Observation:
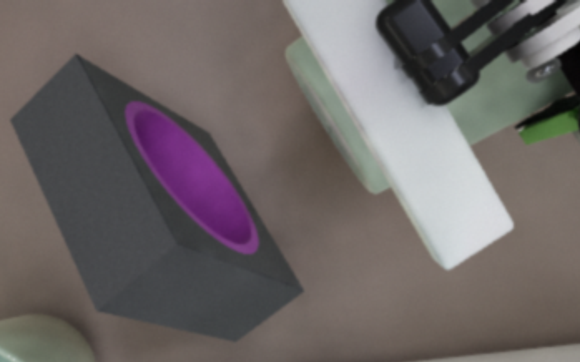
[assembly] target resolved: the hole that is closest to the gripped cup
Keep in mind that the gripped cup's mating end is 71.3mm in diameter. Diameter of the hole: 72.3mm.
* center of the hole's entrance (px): (194, 176)
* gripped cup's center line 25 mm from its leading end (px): (383, 88)
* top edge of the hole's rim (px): (139, 110)
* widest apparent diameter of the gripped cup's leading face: 170 px
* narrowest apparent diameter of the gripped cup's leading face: 14 px
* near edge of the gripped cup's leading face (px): (335, 123)
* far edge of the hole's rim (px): (212, 163)
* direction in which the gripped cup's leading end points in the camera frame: [-0.84, 0.52, 0.17]
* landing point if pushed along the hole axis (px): (218, 213)
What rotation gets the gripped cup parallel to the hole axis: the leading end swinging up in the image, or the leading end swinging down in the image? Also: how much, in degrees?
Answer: 8° down
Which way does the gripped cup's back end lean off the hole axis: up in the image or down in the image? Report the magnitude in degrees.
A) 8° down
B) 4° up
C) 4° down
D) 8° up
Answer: A
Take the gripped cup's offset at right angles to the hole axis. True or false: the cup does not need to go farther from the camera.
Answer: False
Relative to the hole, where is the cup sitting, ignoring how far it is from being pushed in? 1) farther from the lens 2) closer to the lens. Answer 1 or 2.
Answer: 2
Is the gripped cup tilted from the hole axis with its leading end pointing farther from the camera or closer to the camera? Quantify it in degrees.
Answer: 12° closer
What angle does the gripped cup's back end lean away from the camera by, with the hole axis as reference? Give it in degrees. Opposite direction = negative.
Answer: +12
